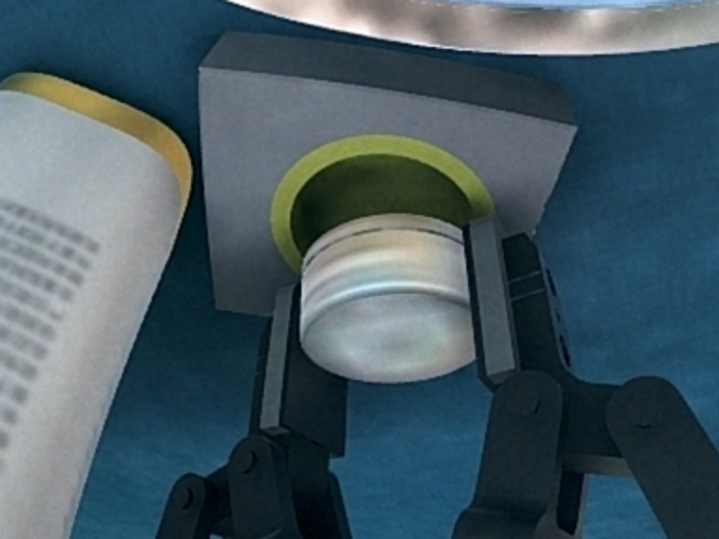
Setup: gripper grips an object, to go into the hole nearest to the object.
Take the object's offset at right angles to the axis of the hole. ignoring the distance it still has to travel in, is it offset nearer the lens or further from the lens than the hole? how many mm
further from the lens, 7.6 mm
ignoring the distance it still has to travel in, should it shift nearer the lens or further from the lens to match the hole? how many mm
nearer the lens, 7.6 mm
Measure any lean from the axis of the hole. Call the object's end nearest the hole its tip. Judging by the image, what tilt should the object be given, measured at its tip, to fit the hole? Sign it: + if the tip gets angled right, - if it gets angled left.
6°
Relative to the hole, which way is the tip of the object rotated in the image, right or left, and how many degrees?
Left, 6 degrees
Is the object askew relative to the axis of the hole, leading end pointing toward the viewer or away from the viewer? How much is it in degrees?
Toward, 10°
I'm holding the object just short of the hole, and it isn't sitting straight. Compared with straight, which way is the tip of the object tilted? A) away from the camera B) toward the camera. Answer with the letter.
B
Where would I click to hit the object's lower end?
[393, 271]
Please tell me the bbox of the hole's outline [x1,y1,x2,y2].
[289, 154, 476, 295]
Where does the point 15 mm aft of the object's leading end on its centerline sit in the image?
[395, 330]
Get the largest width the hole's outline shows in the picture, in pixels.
187 px
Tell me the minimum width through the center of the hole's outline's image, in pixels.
141 px
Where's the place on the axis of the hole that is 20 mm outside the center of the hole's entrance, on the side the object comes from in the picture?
[375, 298]
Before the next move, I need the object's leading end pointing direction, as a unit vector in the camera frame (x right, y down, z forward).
[-0.07, -0.84, 0.53]
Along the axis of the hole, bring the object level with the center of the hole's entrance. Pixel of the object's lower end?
[394, 257]
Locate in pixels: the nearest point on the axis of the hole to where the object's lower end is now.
[381, 246]
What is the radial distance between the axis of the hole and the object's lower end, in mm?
8.2 mm
